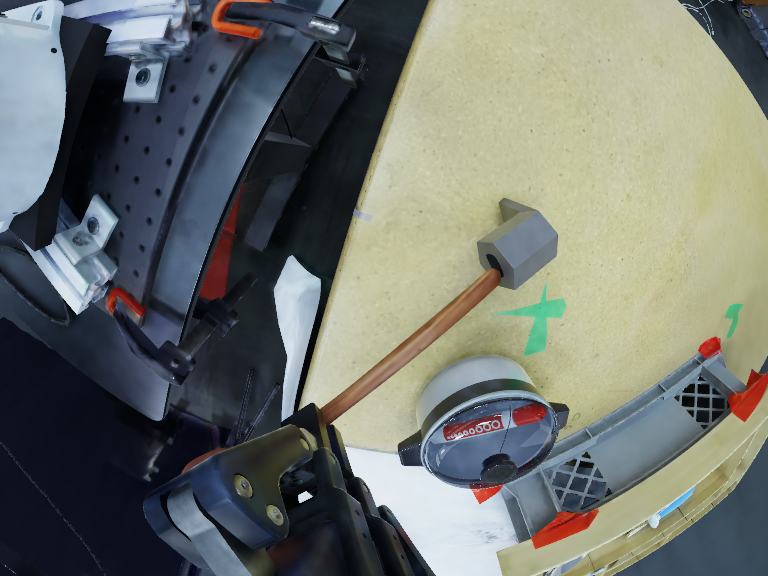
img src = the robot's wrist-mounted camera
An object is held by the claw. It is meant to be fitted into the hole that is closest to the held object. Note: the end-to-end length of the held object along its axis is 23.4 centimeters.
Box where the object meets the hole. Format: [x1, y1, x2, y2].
[460, 230, 560, 330]
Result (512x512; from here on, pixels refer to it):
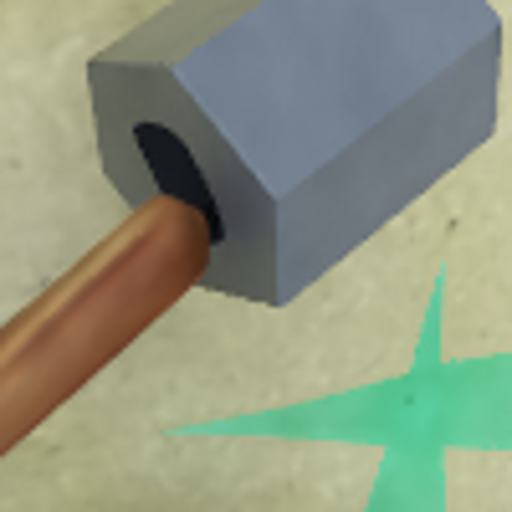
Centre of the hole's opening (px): (181, 184)
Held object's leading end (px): (199, 217)
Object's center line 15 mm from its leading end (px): (118, 291)
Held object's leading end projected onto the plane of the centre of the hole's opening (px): (202, 214)
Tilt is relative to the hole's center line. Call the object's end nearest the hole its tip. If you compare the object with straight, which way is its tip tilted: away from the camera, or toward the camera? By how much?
Away from the camera, 7 degrees
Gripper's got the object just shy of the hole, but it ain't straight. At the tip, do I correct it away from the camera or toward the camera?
Toward
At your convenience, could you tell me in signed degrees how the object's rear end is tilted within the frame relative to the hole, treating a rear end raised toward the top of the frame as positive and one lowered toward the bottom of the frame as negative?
-4°
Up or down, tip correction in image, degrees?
Down 4°
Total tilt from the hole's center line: 8 degrees
